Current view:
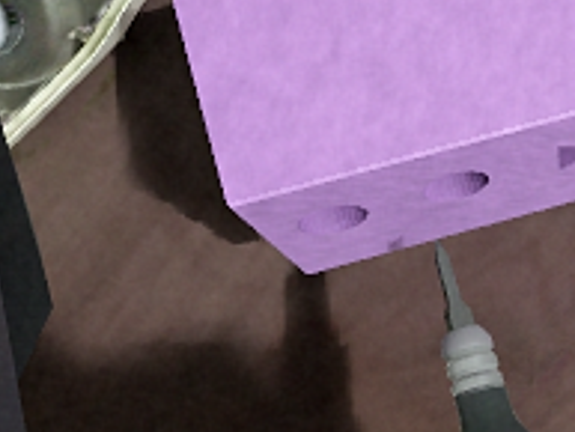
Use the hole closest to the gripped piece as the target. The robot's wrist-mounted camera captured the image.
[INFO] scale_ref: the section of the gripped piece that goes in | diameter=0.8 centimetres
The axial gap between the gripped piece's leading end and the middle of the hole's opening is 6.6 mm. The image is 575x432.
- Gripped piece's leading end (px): (436, 240)
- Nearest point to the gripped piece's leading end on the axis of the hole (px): (467, 226)
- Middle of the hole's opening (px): (455, 186)
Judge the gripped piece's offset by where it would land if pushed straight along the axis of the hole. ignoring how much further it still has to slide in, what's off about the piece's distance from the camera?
it's too far
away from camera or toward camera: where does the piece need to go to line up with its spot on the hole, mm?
toward camera, 2.4 mm
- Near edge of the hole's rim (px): (452, 173)
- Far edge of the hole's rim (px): (458, 199)
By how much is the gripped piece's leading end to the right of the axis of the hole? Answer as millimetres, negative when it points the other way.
-5.0
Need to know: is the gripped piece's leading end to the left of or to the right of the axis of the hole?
Left
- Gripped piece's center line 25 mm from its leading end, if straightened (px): (481, 394)
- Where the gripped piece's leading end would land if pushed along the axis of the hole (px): (425, 200)
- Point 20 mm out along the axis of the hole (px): (491, 310)
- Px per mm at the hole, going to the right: 6.6
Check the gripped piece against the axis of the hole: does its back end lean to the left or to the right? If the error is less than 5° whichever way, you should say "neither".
neither
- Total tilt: 0°
